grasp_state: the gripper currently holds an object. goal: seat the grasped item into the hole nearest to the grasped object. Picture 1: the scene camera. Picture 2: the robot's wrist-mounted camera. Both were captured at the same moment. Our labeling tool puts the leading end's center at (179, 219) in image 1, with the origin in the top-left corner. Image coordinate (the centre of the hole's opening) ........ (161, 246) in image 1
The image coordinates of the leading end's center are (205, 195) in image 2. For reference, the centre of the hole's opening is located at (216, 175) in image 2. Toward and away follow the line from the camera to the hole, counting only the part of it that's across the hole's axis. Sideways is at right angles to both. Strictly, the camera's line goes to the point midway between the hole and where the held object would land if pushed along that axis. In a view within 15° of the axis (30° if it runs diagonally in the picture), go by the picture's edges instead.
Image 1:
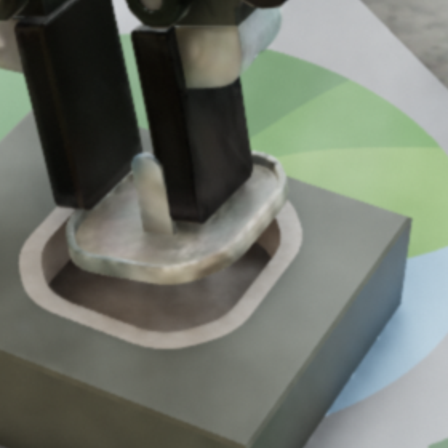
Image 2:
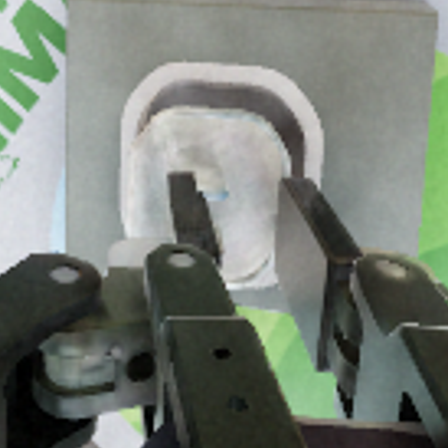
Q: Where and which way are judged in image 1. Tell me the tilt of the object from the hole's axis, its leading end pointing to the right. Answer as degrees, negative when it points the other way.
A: 11
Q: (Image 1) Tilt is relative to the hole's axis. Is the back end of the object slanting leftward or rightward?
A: It slants leftward.
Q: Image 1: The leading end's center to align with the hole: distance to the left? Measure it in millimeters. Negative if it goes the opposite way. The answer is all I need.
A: 3
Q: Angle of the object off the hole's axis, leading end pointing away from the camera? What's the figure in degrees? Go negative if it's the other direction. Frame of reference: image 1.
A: -7
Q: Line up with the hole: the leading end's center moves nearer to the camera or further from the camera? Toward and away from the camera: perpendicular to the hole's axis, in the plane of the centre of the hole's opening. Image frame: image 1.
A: nearer
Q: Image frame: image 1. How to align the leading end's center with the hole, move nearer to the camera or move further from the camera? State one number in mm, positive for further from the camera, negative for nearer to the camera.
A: -2
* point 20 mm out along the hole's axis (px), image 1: (164, 156)
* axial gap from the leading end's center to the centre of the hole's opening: 4 mm
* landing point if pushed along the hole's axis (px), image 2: (208, 188)
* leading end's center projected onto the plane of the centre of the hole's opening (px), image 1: (178, 238)
